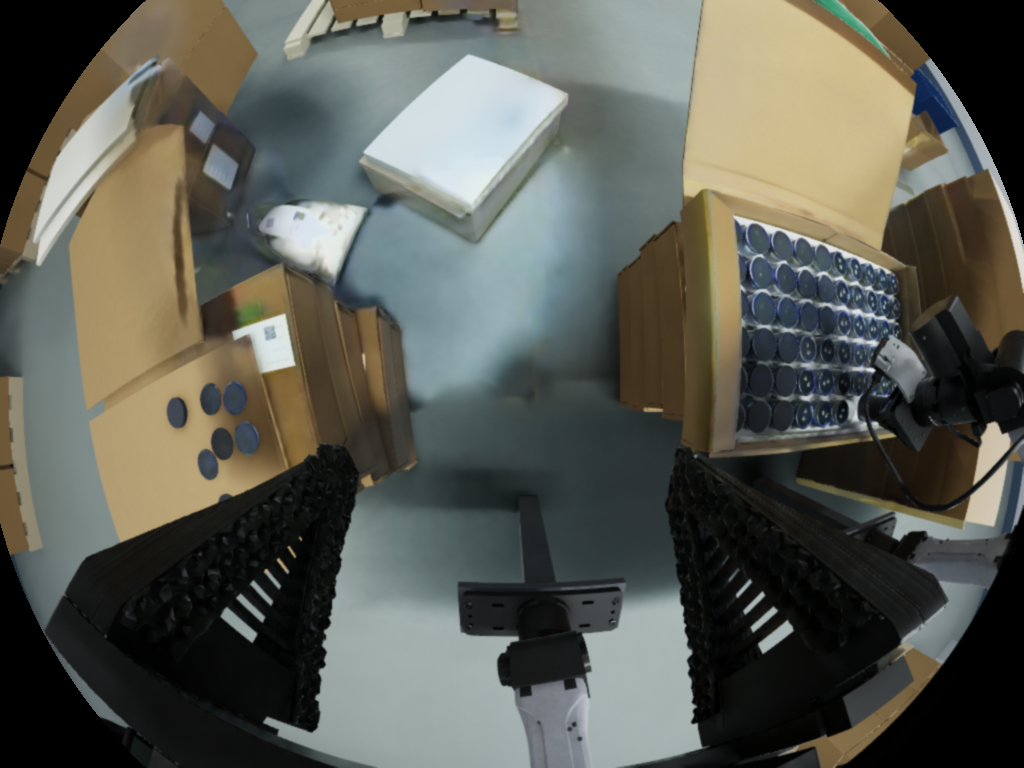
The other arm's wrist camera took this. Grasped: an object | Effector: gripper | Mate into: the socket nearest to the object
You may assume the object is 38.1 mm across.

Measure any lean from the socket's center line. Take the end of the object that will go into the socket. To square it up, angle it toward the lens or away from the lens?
Toward the lens

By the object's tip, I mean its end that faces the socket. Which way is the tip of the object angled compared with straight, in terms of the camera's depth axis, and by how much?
Away from the camera, 6°

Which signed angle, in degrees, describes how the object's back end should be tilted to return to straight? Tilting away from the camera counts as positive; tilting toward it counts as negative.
+6°

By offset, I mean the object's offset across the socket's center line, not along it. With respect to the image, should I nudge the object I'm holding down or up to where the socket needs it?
down

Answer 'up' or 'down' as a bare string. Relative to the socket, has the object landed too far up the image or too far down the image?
up

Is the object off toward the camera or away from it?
away

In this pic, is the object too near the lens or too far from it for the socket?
Too far
